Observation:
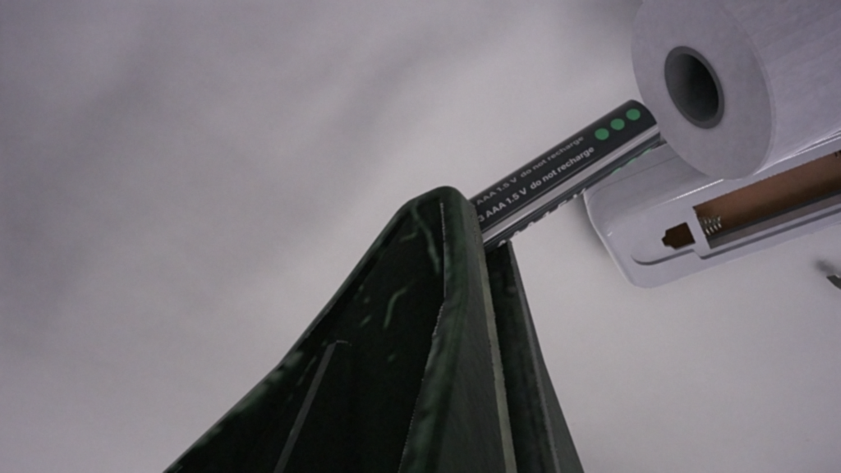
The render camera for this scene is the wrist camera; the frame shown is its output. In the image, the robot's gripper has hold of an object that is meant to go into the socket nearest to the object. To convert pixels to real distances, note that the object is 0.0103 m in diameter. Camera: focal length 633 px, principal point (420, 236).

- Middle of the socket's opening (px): (692, 88)
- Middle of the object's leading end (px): (643, 121)
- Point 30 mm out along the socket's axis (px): (558, 155)
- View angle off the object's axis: 62 deg
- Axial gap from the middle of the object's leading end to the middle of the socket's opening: 13.2 mm
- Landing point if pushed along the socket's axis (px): (702, 92)
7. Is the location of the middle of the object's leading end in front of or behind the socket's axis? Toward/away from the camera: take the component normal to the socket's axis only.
In front
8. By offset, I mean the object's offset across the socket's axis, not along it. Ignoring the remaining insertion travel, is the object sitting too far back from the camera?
No.
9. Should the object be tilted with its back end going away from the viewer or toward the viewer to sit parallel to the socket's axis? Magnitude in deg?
1 deg away
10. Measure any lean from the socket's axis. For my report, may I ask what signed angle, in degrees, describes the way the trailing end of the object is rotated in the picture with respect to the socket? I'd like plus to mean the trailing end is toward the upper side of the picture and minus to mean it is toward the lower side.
-5°
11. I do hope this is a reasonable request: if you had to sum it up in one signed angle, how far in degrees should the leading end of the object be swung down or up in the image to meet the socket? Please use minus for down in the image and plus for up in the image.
-5°
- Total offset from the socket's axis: 2.7 mm
